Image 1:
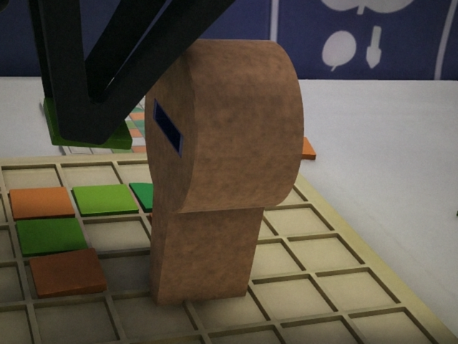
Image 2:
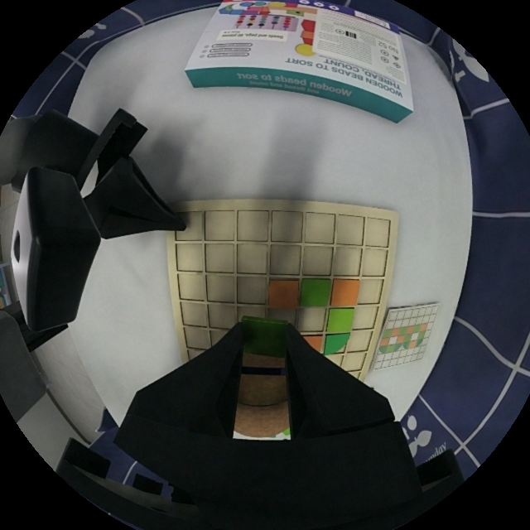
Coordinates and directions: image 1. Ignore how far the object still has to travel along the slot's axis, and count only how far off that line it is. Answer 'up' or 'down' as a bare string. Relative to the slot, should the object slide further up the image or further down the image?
down
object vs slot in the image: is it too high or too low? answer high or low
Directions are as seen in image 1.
high
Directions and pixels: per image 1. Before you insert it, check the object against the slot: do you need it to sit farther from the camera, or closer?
Closer
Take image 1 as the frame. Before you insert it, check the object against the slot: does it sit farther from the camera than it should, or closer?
Farther
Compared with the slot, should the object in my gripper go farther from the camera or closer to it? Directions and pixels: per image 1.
It should go closer to the camera.
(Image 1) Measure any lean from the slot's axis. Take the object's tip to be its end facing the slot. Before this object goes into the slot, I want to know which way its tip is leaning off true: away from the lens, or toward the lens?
Away from the lens
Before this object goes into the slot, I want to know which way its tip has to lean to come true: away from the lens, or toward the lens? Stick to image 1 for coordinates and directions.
Toward the lens
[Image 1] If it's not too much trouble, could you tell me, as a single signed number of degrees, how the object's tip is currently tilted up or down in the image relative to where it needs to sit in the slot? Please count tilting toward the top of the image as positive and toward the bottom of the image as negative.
-6°
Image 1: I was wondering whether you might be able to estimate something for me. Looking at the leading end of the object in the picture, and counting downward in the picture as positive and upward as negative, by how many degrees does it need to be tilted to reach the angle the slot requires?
-6°
